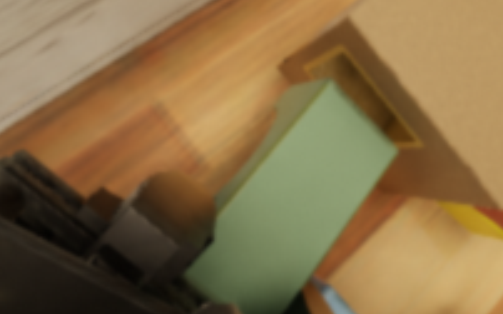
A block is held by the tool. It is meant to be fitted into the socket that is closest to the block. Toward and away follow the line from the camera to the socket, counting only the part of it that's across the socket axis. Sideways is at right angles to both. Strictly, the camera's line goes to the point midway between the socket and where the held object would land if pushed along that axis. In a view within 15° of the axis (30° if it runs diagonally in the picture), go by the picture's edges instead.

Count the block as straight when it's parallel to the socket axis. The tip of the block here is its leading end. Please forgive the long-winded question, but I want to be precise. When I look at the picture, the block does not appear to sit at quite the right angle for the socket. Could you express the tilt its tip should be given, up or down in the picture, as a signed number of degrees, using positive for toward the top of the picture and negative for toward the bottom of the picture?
-7°
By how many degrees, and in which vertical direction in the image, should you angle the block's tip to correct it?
7° down
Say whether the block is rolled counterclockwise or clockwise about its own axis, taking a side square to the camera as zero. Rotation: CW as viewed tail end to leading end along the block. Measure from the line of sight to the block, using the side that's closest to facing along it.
clockwise
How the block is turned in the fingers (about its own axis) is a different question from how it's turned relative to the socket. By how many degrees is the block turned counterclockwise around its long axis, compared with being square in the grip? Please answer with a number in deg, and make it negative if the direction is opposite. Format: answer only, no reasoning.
-6
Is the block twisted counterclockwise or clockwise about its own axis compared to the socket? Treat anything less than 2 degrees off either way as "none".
clockwise
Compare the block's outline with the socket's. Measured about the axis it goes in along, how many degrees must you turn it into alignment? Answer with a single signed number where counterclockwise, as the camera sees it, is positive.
+6 degrees
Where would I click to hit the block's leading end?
[344, 114]
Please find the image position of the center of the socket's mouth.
[358, 103]
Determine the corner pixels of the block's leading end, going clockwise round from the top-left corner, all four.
[292, 83], [332, 75], [402, 149], [353, 146]
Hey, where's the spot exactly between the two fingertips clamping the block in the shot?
[230, 259]
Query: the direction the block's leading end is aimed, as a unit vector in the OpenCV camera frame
[0.59, -0.71, 0.38]
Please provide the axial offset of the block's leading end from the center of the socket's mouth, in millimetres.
7
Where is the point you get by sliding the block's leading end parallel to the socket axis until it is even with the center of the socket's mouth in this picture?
[359, 100]
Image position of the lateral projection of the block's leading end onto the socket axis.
[342, 117]
